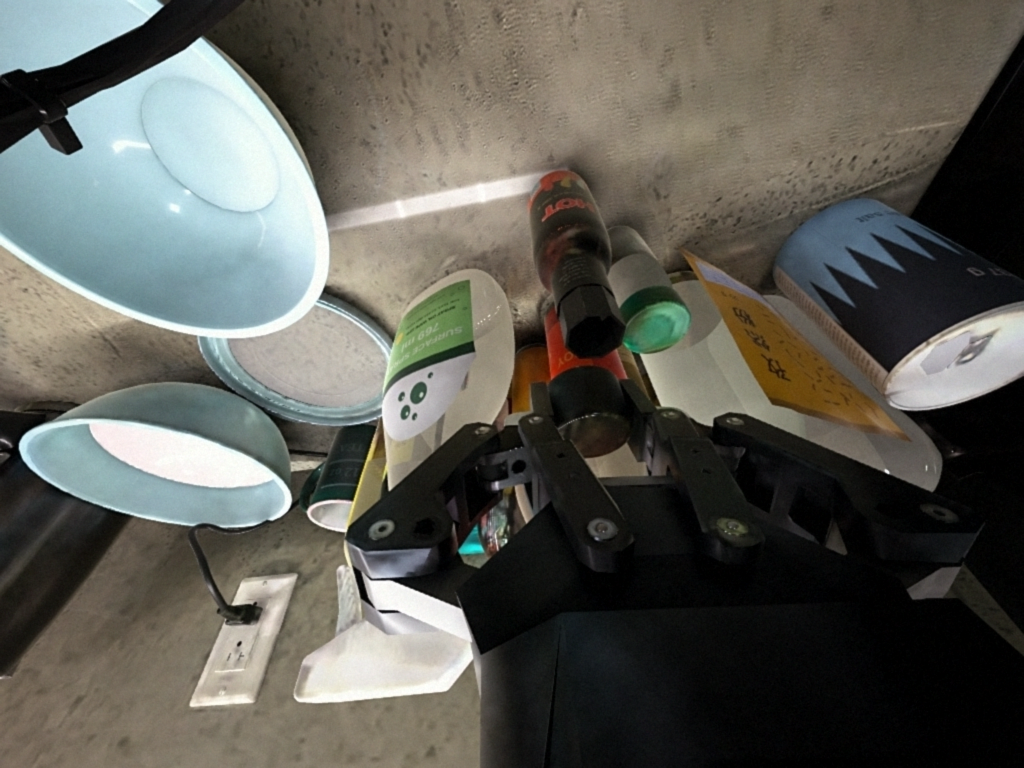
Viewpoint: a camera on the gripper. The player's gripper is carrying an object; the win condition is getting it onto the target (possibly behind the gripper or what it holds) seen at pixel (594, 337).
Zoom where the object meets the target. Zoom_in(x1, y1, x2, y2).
zoom_in(480, 300, 660, 480)
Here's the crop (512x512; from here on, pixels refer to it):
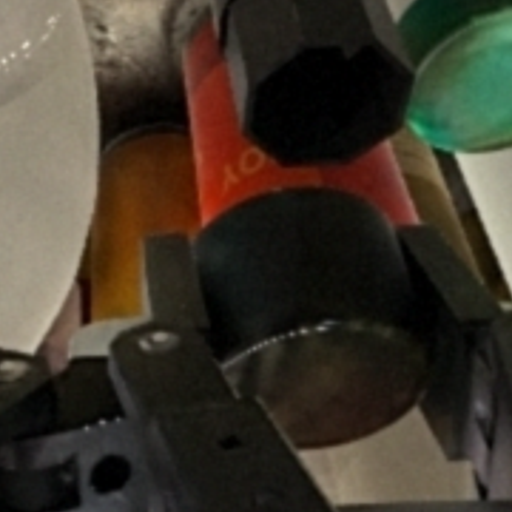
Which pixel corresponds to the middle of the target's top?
(326, 106)
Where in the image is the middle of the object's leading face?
(287, 260)
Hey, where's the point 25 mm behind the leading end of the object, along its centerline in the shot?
(317, 390)
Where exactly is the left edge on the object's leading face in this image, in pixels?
(184, 285)
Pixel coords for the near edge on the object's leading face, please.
(266, 189)
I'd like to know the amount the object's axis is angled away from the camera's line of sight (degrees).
50.1 deg
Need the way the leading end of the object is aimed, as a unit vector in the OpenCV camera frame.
[-0.04, -0.74, 0.68]
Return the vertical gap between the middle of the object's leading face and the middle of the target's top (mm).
20 mm
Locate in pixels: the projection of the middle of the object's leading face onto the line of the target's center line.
(352, 192)
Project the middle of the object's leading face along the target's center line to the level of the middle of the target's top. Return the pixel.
(268, 174)
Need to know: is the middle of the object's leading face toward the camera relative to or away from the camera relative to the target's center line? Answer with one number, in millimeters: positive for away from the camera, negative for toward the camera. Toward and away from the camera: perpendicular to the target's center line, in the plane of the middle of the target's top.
12
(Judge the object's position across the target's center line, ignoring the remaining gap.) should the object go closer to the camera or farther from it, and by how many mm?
closer to the camera, 12 mm
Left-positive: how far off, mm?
12 mm
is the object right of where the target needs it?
no
